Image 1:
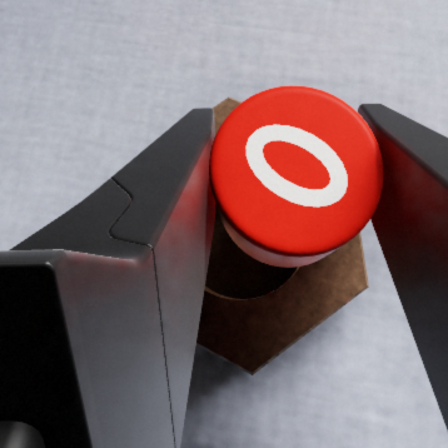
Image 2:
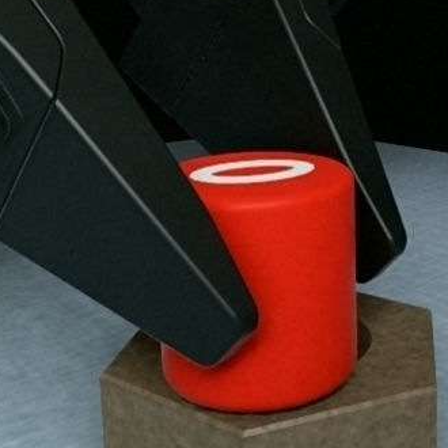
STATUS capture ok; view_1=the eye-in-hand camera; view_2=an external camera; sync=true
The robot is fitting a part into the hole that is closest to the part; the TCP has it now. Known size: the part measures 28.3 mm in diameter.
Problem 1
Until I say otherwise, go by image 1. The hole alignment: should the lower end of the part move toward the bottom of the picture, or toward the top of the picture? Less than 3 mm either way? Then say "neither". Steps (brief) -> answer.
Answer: Lower end at (285, 196), hole at (239, 224)
Gap along the axis ≈ 0.9 mm
Pushed straight in, it lands at (285, 197)
Its miss has a component of 26.2 px toward the top of the picture
Scale that way ≈ 4.83 px/mm
Offset = 26.2 / 4.83 = 5.4 mm
=> down

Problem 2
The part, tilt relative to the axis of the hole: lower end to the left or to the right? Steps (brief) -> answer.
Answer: Lower end at (285, 196)
20 mm back along its center line: (292, 176)
If it were straight, that would be at (288, 179)
The difference has a component of 3.4 px to the right
At about 5.7 px/mm, that's 3.4 / 5.7 = 0.6 mm
Its upper end leans asin(0.6 / 20) = 2° that way, so its lower end points to the left
=> left
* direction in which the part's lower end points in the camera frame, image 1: [0.04, 0.36, 0.93]
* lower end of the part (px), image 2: (260, 363)
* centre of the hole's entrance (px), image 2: (280, 338)
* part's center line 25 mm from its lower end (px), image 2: (254, 200)
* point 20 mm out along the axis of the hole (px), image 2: (276, 218)
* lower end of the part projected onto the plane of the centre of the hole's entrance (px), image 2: (261, 369)
